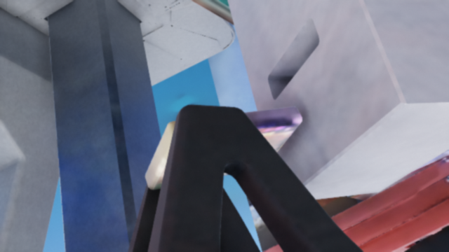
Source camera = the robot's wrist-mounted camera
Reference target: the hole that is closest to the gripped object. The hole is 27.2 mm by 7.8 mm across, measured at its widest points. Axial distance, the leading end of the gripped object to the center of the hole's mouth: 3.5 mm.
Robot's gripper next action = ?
Tilt the gripped object's tail end 4° up in the image and 7° away from the camera, pivoting on its leading end. Turn it 6° clockwise, as seen from its tail end. Move the gripped object 19.6 mm up in the image. Then push it straight in.
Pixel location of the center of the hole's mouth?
[291, 61]
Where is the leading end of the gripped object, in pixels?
[280, 138]
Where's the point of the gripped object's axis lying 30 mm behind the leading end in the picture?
[171, 156]
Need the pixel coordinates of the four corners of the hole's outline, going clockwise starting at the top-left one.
[311, 15], [320, 42], [274, 101], [267, 77]
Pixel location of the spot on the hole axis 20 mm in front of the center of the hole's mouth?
[217, 61]
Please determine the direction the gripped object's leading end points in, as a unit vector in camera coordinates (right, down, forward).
[0.87, -0.12, 0.47]
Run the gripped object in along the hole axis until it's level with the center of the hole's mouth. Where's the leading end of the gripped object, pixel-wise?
[292, 138]
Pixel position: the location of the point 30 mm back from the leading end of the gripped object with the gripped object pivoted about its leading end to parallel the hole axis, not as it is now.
[165, 145]
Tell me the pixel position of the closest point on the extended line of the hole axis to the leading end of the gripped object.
[279, 61]
